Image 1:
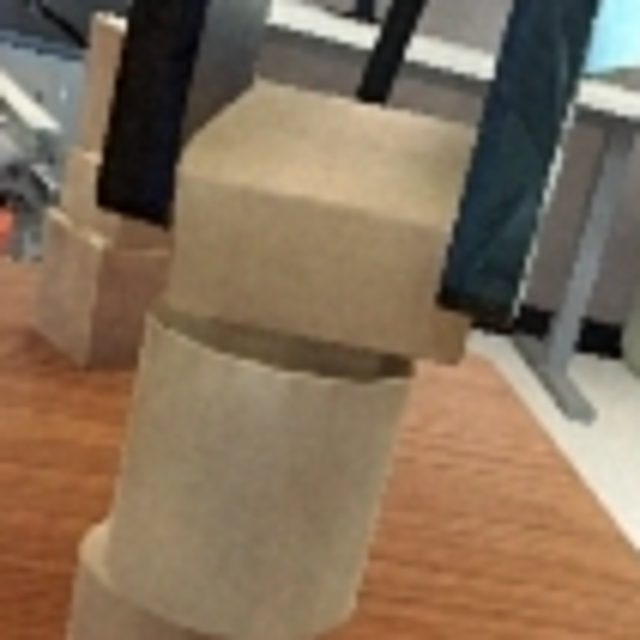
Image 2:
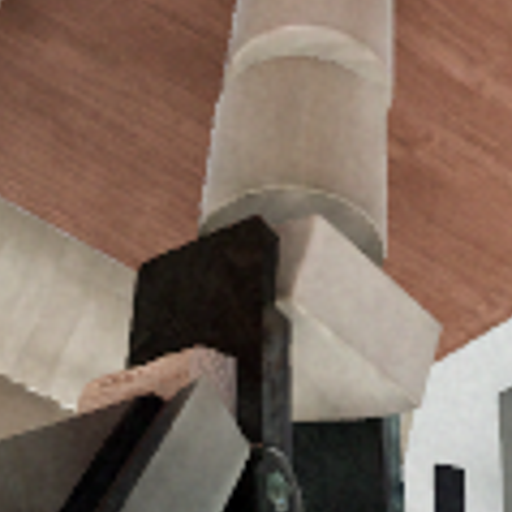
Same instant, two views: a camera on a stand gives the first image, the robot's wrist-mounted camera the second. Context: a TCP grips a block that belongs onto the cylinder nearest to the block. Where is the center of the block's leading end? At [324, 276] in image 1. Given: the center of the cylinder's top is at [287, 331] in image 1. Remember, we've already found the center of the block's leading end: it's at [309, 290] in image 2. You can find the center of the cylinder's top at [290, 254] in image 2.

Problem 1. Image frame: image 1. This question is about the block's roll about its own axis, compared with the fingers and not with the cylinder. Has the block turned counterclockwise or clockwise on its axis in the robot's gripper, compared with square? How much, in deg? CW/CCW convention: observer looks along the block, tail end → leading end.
counterclockwise, 10.5°
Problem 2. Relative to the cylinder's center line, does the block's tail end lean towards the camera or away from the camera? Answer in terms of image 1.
towards
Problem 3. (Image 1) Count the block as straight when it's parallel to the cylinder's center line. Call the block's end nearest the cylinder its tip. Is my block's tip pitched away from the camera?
Yes.
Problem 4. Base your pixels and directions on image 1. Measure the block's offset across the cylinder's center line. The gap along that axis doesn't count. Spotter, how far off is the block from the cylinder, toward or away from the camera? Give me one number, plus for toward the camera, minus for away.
-2 mm
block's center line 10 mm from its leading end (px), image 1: [339, 188]
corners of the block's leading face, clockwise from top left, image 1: [207, 195], [462, 247], [460, 370], [157, 312]
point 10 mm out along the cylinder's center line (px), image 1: [307, 239]
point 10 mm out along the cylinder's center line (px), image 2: [286, 306]
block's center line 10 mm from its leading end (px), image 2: [292, 346]
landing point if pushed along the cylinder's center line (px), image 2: [311, 258]
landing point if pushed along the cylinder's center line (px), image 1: [312, 332]
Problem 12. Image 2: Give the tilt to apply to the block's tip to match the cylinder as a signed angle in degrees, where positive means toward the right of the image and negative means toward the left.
-11.8°
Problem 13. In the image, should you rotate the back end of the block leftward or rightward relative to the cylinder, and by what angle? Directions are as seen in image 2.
Rightward, 11.8°
